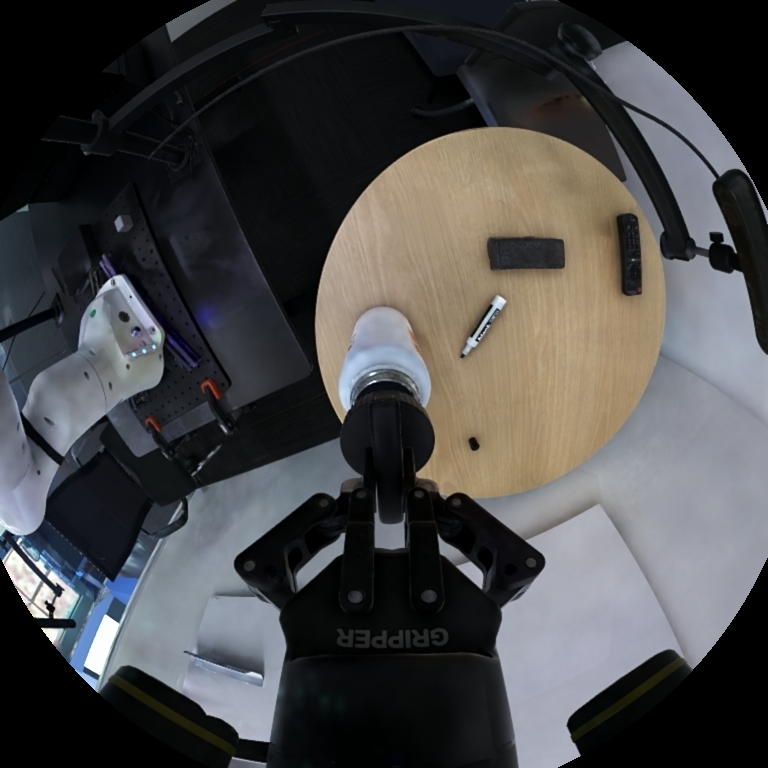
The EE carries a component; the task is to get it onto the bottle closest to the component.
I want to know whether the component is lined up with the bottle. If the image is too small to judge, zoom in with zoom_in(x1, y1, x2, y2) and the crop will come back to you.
zoom_in(290, 340, 490, 540)
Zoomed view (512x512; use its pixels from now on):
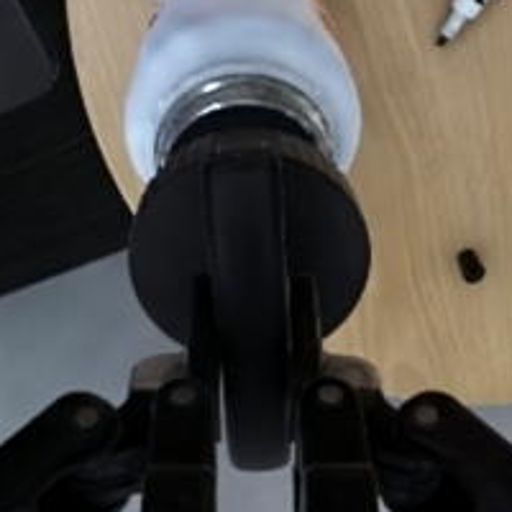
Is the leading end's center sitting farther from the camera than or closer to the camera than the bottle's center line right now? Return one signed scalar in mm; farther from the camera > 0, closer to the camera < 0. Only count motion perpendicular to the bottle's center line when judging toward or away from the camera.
1
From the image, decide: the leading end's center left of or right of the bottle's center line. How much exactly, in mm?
1 mm right
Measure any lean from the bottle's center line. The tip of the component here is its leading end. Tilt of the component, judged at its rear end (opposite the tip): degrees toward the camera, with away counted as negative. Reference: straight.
9°
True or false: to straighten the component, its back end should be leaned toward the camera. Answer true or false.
false
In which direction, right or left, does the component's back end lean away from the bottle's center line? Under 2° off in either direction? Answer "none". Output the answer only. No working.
none
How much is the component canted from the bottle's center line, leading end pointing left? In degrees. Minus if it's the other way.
0
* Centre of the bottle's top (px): (244, 177)
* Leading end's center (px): (248, 232)
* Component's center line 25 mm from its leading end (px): (249, 273)
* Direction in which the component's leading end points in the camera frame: [-0.01, -0.30, 0.95]
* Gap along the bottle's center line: 31 mm
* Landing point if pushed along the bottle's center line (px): (246, 179)
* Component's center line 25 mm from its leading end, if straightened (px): (250, 284)
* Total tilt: 9°
